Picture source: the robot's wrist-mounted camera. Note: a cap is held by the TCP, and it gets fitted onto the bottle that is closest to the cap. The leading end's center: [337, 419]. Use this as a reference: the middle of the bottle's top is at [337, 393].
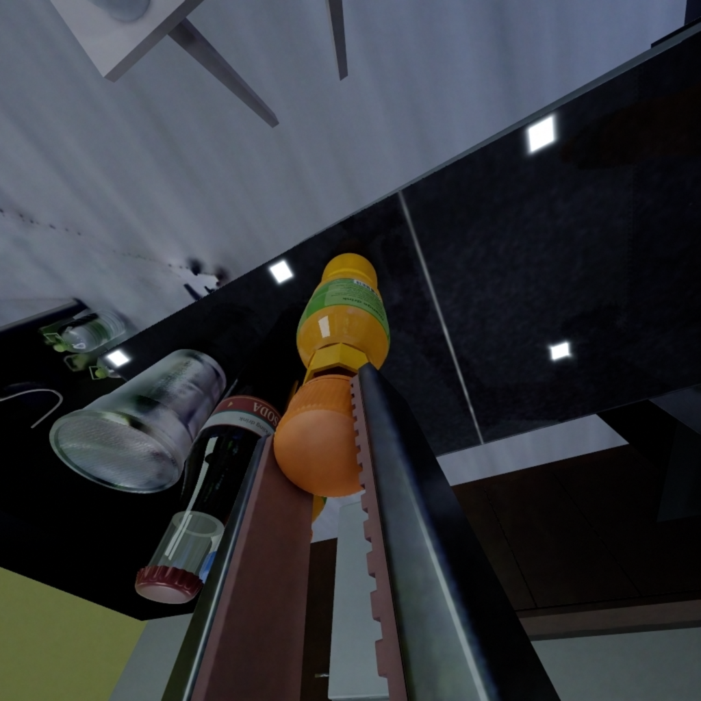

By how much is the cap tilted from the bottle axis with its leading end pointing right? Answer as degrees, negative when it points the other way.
7
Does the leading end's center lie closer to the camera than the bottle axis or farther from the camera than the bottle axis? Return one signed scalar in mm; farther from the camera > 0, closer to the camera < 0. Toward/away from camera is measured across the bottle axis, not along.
2
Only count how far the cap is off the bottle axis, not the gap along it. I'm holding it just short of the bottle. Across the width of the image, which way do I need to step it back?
To the left.
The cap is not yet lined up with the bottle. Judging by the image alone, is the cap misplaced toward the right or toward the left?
Toward the right
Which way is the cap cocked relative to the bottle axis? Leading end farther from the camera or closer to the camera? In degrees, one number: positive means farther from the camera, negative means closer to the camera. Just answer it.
13
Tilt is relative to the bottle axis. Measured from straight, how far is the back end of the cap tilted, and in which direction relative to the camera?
13°, toward the camera
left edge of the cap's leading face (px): [290, 411]
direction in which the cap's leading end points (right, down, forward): [0.12, -0.29, 0.95]
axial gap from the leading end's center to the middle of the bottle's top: 11 mm
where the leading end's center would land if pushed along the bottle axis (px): [339, 397]
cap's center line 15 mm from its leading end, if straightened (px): [333, 459]
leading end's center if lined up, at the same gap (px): [335, 415]
